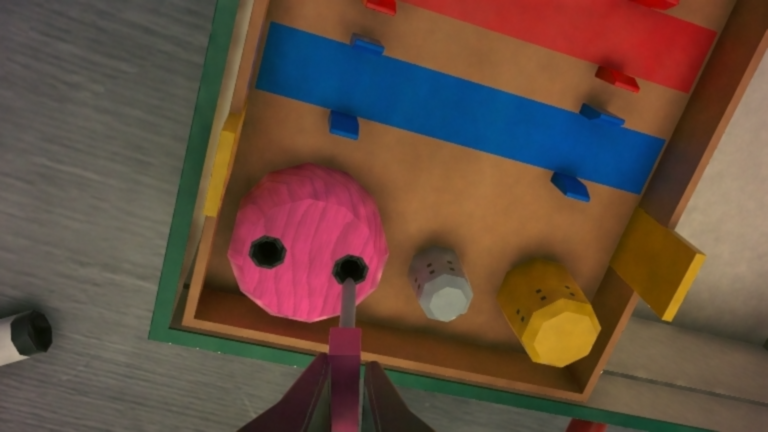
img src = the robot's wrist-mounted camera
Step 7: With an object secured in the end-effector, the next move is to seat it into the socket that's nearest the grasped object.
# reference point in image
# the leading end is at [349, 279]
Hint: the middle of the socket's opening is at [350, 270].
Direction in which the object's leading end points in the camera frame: [-0.02, -0.44, 0.90]
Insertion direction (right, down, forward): [-0.11, -0.39, 0.91]
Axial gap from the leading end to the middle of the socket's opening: 0.9 mm
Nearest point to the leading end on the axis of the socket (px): [350, 272]
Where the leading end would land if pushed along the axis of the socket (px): [349, 278]

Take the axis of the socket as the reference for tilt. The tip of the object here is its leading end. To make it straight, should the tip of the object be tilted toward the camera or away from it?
The tip should be tilted 2° away from the camera.

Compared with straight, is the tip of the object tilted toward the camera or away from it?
The tip is tilted 2° toward the camera.

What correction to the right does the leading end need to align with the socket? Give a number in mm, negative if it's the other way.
0.6

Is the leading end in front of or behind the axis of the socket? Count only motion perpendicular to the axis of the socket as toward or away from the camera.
Behind

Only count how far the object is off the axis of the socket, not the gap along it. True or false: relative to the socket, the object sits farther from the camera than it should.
True

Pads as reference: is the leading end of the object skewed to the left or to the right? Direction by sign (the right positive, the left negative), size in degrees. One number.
0

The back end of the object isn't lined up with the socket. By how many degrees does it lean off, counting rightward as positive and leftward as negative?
-6°

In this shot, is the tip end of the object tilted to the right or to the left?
It's tilted to the right.
